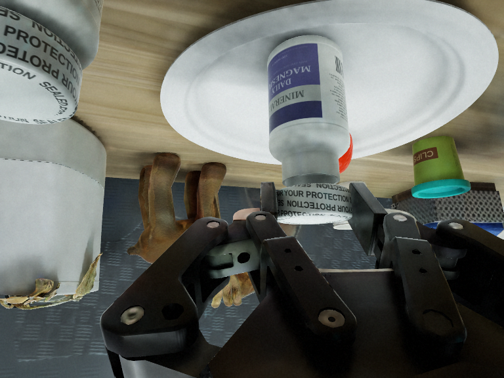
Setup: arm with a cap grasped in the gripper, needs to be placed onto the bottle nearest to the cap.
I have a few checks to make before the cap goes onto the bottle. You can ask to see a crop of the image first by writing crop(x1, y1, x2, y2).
crop(260, 130, 380, 250)
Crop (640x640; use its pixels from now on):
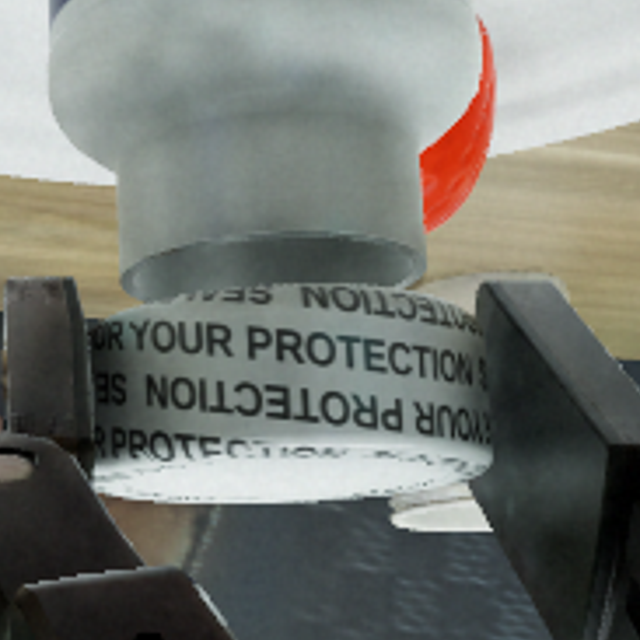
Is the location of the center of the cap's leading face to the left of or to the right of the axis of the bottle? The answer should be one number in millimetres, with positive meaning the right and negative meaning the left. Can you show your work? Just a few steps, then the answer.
Leading end at (273, 327), bottle at (271, 278)
Gap along the axis ≈ 7.7 mm
Pushed straight on, it lands at (269, 253)
Its miss has a component of 0.6 px to the left
Scale that way ≈ 9.86 px/mm
Offset = 0.6 / 9.86 = 0.1 mm
Final answer: -0.1
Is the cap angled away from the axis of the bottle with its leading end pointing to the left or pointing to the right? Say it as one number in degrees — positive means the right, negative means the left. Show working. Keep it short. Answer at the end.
Leading end at (273, 327)
10 mm back along its center line: (279, 427)
If it were straight, that would be at (279, 426)
The difference has a component of 0.4 px to the right
At about 10.38 px/mm, that's 0.4 / 10.38 = 0.0 mm
Its back end leans asin(0.0 / 10) = 0° that way
Final answer: 0
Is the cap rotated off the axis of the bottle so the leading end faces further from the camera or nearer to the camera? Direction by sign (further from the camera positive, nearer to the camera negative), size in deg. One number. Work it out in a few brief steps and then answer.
Leading end at (273, 327)
10 mm back along its center line: (279, 427)
If it were straight, that would be at (279, 426)
The difference has a component of 0.5 px further from the camera
At about 1.89 px/mm, that's 0.5 / 1.89 = 0.3 mm
Its back end leans asin(0.3 / 10) = 2° that way, so its leading end points nearer to the camera
Final answer: -2
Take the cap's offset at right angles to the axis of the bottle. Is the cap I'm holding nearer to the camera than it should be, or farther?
It's nearer than it should be.
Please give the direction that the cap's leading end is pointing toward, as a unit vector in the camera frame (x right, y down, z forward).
[-0.01, -0.97, 0.23]
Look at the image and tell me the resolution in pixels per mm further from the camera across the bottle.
2.5
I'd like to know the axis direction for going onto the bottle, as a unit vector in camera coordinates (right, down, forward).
[-0.01, -0.97, 0.25]
